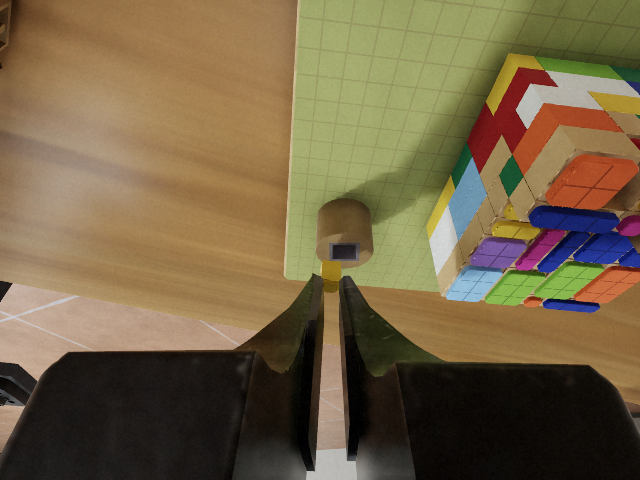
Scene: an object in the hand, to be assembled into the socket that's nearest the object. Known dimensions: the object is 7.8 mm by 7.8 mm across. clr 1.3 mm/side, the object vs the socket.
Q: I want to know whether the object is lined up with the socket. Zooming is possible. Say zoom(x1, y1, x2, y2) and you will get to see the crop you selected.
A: zoom(290, 210, 390, 310)
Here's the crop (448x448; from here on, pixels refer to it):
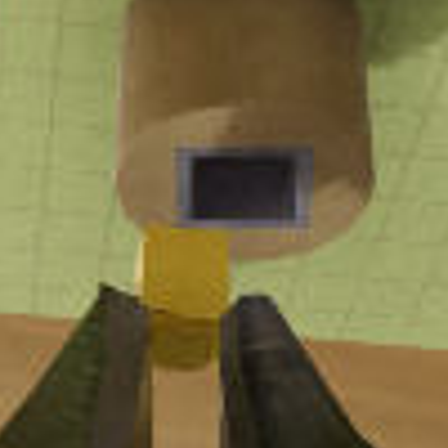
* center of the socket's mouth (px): (244, 188)
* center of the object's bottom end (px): (180, 252)
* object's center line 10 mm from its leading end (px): (179, 342)
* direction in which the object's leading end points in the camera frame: [0.02, -0.76, 0.65]
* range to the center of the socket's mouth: 15.3 cm
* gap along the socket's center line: 6.1 mm
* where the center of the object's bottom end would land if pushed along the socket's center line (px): (181, 201)

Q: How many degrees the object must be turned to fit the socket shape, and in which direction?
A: 9° counterclockwise

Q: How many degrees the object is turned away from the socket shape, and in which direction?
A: 9° clockwise

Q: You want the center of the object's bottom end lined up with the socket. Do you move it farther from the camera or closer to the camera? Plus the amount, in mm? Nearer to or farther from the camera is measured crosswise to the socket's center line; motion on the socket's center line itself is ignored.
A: closer, 2.0 mm

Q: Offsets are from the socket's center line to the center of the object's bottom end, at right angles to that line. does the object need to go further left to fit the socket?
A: no

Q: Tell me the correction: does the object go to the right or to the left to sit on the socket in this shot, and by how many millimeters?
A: To the right, 6.0 millimeters
